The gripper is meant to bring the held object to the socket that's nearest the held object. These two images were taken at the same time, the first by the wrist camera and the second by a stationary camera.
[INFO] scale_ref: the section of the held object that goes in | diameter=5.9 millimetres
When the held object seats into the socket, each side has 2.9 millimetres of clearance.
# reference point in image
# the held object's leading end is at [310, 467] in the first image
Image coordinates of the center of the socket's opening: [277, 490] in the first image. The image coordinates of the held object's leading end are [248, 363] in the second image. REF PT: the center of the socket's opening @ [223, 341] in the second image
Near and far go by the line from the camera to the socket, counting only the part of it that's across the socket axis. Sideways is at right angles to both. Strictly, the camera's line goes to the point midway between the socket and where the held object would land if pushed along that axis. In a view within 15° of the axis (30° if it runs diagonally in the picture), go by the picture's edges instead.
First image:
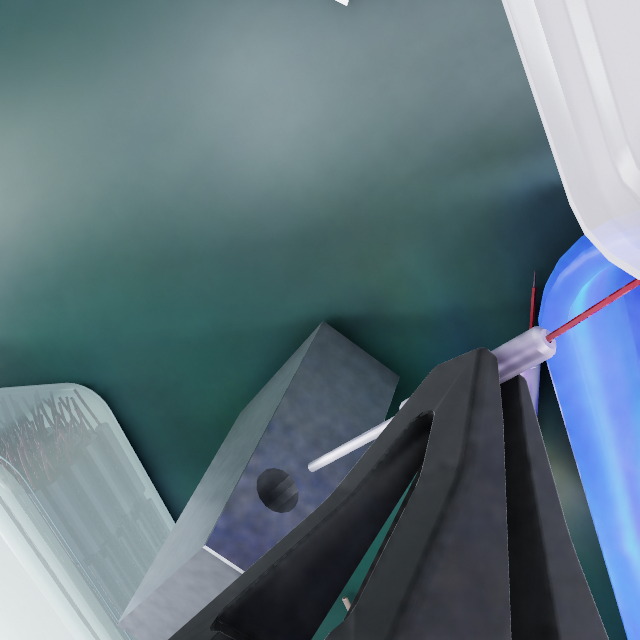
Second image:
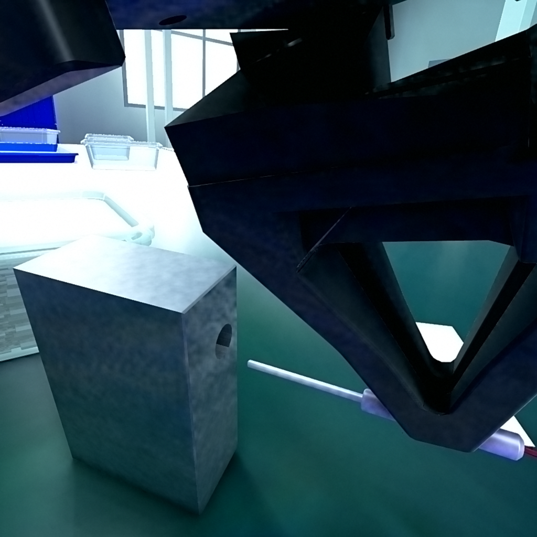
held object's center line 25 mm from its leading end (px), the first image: [375, 432]
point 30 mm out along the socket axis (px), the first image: [342, 433]
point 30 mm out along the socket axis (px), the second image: [313, 366]
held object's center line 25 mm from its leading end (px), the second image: [323, 386]
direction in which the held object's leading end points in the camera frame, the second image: [-0.89, -0.16, 0.44]
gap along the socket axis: 9.8 mm
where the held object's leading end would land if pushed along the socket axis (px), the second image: [220, 354]
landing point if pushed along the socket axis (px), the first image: [291, 484]
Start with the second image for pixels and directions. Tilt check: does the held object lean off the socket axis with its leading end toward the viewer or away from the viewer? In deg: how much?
away, 8°
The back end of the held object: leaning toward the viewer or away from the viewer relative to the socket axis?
toward
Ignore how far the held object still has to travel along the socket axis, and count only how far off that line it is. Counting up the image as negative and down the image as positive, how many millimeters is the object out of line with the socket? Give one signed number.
+4.4 mm
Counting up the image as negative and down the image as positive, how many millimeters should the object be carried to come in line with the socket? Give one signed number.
-4.4 mm
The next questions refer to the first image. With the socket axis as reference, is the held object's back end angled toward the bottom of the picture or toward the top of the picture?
down
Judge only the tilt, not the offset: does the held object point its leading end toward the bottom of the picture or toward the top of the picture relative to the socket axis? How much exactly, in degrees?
up, 8°
